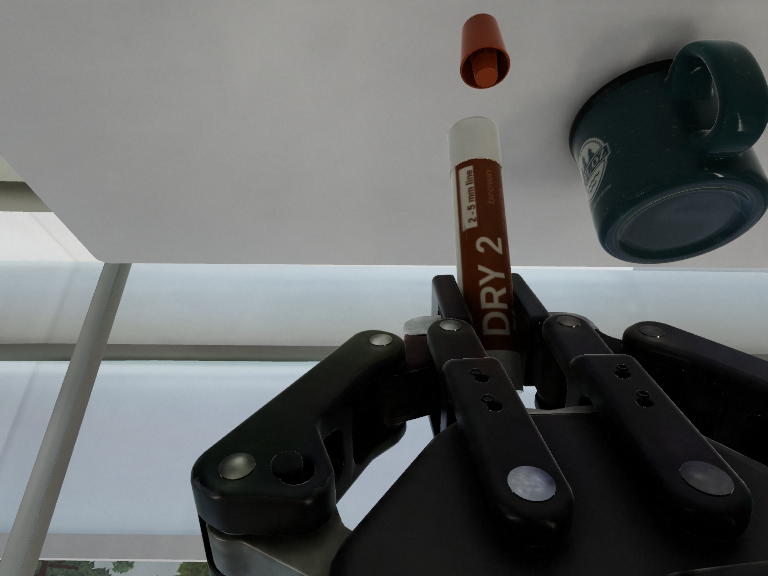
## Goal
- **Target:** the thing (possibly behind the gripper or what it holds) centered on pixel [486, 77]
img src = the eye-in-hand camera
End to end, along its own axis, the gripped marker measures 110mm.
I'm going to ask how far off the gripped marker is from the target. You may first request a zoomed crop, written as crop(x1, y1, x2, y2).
crop(360, 20, 570, 230)
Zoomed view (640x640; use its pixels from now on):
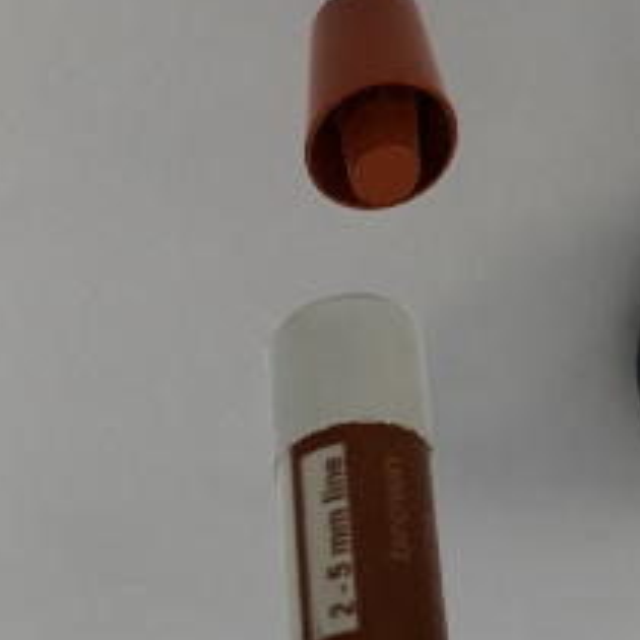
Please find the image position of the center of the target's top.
(384, 176)
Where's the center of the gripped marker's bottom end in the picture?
(342, 340)
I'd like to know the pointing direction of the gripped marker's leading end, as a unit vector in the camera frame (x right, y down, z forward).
[-0.01, -0.94, 0.34]
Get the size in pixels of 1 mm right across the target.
8.5
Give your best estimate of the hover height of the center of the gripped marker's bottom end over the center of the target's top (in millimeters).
25.9
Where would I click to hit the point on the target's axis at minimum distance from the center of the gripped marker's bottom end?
(405, 326)
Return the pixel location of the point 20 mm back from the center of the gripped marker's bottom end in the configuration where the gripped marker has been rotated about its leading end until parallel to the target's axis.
(357, 471)
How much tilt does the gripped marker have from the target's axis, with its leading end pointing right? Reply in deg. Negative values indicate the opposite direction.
1
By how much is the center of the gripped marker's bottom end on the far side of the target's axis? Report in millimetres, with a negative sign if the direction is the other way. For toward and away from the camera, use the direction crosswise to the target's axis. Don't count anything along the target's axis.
0.2
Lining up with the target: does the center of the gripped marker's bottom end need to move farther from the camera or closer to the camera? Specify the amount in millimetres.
0.2 mm closer
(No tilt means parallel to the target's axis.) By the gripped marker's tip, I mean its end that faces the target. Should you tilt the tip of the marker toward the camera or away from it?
away
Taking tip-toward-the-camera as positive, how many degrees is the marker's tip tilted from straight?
10 degrees
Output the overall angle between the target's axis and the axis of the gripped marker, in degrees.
10
